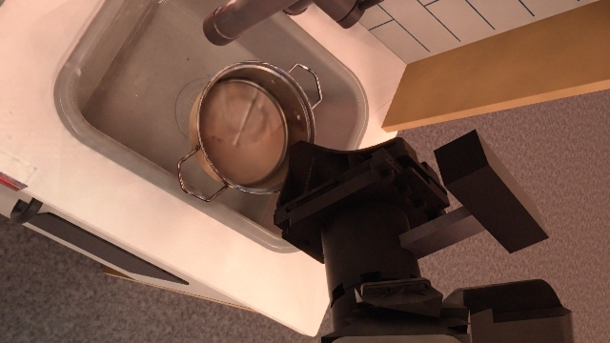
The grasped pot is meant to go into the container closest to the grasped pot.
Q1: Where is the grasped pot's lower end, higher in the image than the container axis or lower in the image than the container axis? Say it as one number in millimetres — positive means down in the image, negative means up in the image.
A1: 25.0
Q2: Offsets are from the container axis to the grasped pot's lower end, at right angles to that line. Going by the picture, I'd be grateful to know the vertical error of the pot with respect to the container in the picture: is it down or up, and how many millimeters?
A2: Down, 25.0 mm
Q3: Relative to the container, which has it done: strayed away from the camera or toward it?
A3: toward
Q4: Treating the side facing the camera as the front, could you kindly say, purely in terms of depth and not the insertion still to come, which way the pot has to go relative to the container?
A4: Toward the back
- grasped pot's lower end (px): (240, 133)
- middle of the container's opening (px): (239, 99)
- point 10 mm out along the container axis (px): (245, 97)
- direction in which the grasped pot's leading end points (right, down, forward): [-0.55, 0.08, 0.83]
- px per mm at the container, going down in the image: 1.3
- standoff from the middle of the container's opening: 8.4 mm
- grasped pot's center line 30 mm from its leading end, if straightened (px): (259, 127)
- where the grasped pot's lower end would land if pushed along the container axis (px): (235, 134)
